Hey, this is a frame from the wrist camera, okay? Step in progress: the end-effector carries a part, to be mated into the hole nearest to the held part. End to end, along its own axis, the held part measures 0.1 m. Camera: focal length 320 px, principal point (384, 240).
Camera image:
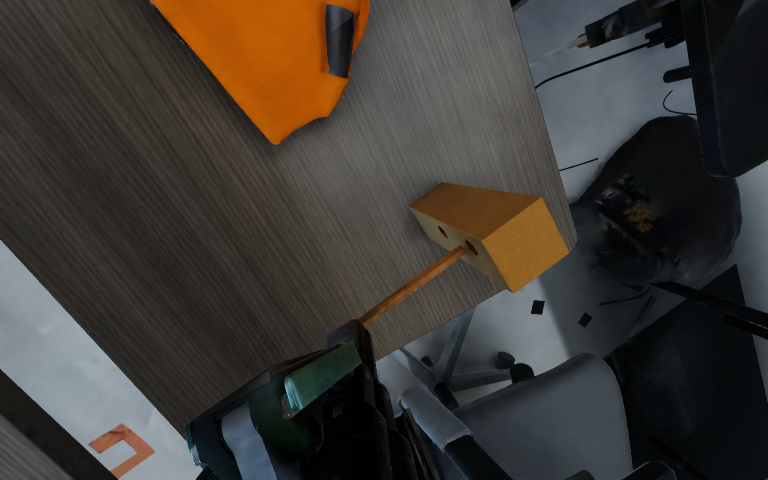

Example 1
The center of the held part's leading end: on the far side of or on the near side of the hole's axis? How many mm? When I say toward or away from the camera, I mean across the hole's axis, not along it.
Hard to tell from this view: somewhere between 0 mm and 12 mm to the far side. A closer look or another angle would help.
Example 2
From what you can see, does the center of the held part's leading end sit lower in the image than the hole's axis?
no
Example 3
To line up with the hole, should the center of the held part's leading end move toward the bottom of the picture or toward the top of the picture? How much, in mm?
2 mm down
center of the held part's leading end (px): (463, 248)
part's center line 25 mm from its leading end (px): (431, 272)
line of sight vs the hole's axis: 77 deg
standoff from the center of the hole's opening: 3 mm
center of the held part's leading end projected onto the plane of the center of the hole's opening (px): (468, 245)
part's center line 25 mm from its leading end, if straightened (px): (430, 273)
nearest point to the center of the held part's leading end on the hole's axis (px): (466, 251)
